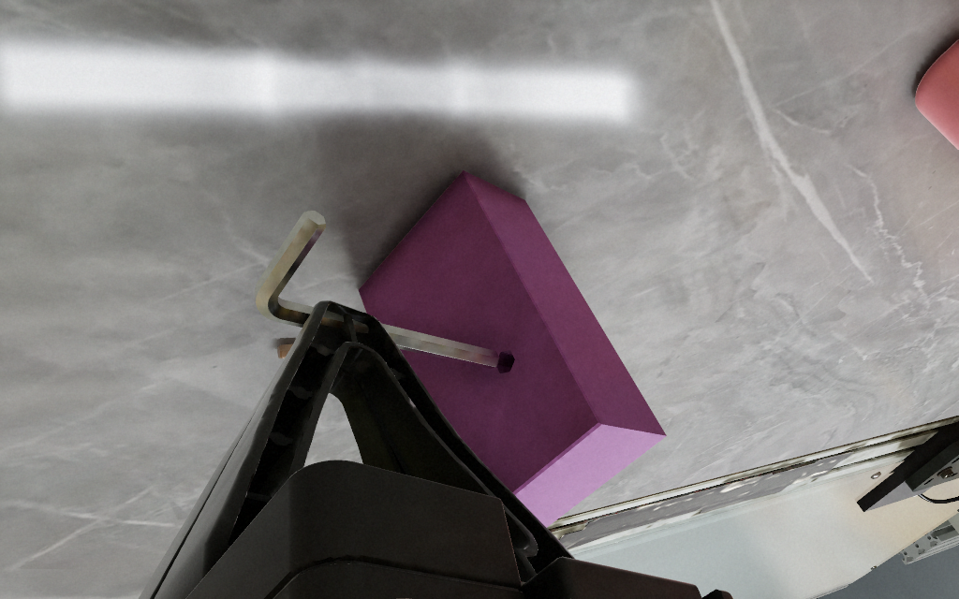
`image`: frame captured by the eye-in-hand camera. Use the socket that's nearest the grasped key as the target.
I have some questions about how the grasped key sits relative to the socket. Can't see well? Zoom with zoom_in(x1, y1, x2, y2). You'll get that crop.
zoom_in(380, 280, 550, 450)
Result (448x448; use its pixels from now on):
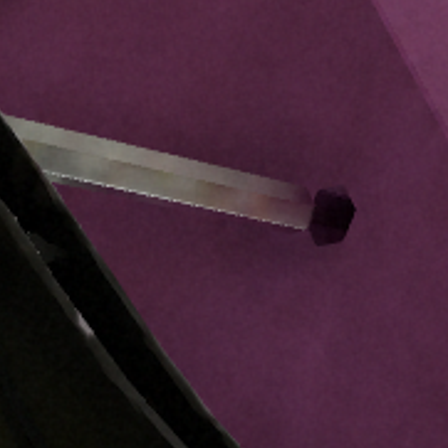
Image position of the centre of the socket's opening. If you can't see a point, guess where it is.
(330, 215)
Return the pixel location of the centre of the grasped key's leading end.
(301, 211)
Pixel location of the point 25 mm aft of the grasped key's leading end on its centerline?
(77, 157)
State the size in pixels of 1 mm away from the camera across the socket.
8.1
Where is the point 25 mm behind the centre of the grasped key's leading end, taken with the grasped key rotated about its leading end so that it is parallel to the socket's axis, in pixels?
(94, 161)
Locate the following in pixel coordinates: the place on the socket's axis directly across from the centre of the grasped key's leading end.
(304, 209)
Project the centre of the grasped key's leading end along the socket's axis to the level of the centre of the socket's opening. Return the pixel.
(327, 217)
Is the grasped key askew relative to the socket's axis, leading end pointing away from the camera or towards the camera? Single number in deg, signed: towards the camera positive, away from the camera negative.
+5
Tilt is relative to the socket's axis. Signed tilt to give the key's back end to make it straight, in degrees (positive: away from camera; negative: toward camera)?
-5°
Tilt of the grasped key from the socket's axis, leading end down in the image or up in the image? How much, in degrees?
0°
